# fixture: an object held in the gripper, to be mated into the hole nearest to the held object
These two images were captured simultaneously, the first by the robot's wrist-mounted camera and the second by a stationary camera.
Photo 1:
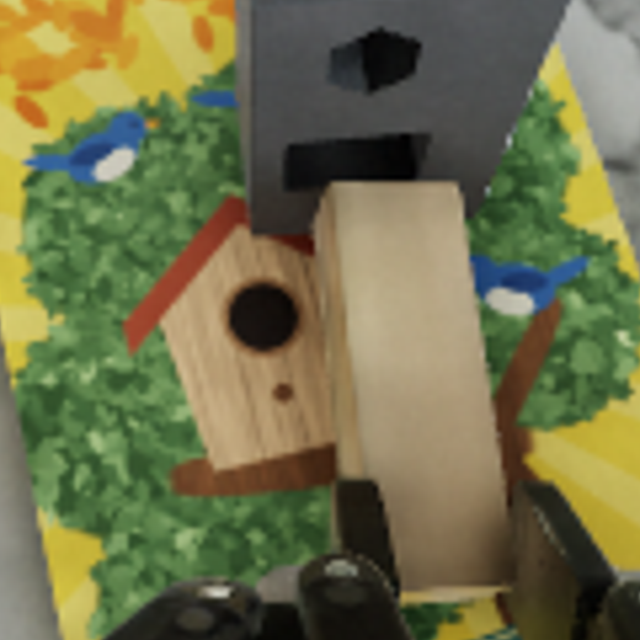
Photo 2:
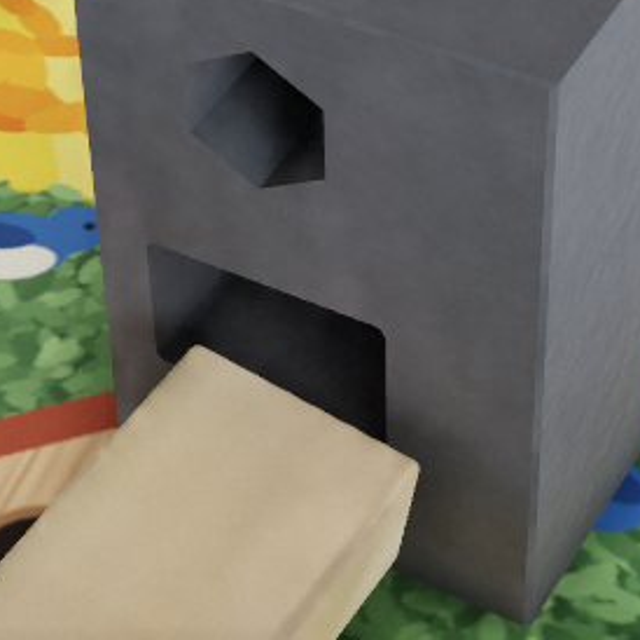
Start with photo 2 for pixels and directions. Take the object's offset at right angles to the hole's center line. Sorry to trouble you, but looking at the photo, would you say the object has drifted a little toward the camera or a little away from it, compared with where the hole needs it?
away
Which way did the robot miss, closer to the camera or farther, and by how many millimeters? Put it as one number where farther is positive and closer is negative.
+4.3 mm
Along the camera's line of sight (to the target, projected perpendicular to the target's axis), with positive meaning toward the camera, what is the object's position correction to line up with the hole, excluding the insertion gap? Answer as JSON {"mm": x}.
{"mm": 4.3}
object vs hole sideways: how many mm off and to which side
8.4 mm, right
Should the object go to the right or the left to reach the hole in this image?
The left
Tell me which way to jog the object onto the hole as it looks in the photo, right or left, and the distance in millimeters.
Left, 8.4 millimeters
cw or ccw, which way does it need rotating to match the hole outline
ccw
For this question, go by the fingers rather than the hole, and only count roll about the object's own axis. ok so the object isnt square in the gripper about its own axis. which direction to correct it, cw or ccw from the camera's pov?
ccw
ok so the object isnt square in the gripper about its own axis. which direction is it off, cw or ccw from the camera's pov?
cw
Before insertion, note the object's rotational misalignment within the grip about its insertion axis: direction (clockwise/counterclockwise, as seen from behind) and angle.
Clockwise, 9°
